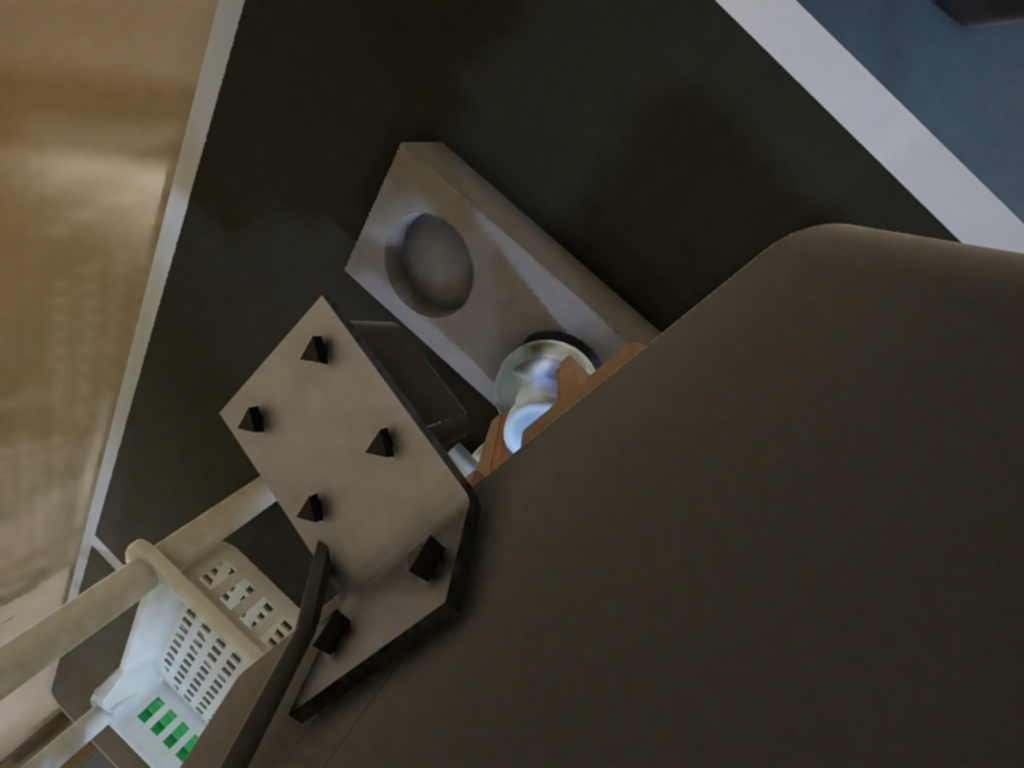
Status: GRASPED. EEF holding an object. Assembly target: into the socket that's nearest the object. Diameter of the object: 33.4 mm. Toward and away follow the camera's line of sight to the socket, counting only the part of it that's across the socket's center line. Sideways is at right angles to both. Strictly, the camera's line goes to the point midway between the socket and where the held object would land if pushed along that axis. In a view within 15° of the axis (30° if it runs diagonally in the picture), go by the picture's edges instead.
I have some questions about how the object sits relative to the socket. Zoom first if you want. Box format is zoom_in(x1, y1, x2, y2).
zoom_in(470, 280, 640, 450)
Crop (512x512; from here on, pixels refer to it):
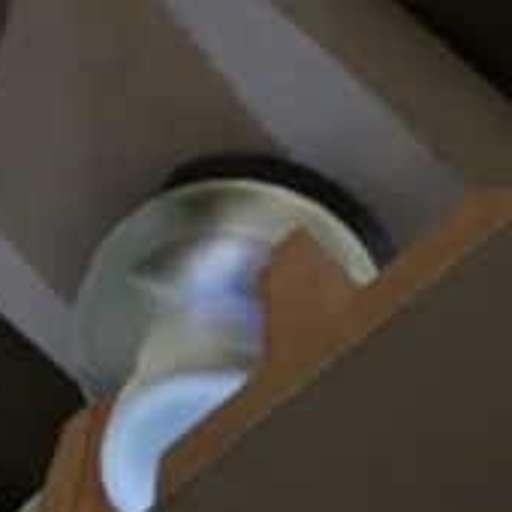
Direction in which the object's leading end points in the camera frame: [0.12, -0.35, 0.93]
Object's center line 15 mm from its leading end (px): [223, 386]
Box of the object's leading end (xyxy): [78, 181, 388, 470]

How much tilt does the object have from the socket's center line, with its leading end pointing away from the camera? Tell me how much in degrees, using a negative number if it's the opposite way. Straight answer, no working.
14
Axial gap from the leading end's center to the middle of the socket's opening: 8.3 mm

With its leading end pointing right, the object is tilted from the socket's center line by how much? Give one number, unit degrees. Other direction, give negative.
-12

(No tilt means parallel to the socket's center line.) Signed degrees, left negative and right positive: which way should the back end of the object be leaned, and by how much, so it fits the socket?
-12°
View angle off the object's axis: 22°
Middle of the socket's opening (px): [256, 305]
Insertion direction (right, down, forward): [0.41, -0.39, 0.82]
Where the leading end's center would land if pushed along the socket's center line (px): [258, 301]
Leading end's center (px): [231, 331]
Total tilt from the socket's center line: 18°
